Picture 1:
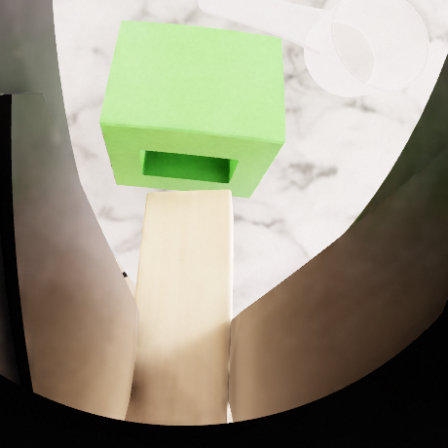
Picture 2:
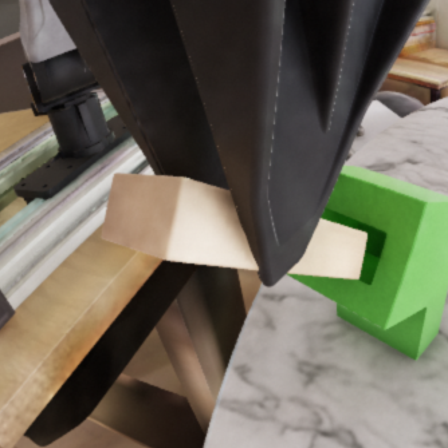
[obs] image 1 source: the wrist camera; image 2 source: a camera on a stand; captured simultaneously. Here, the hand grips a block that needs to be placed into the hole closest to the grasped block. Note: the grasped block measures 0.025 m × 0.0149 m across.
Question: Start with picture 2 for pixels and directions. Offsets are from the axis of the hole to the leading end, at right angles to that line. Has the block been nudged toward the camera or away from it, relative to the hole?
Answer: Toward it

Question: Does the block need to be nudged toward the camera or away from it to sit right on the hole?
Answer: Away from it

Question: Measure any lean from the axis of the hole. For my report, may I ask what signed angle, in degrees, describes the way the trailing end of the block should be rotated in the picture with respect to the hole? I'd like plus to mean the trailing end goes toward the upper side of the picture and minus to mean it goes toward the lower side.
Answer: -10°

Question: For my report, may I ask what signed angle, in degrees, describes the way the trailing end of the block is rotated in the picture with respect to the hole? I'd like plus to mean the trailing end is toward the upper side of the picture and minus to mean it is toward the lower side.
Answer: +10°

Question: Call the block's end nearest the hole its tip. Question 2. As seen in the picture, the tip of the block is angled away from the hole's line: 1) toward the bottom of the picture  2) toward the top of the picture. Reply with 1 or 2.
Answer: 1

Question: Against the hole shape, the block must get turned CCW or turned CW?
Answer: CW

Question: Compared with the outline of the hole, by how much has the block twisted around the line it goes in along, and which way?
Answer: Anticlockwise, 13°.

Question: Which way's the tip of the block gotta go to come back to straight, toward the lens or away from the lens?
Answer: Toward

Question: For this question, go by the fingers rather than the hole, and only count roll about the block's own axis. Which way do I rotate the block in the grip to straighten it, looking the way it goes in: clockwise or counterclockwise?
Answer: clockwise

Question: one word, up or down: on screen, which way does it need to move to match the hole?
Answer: up
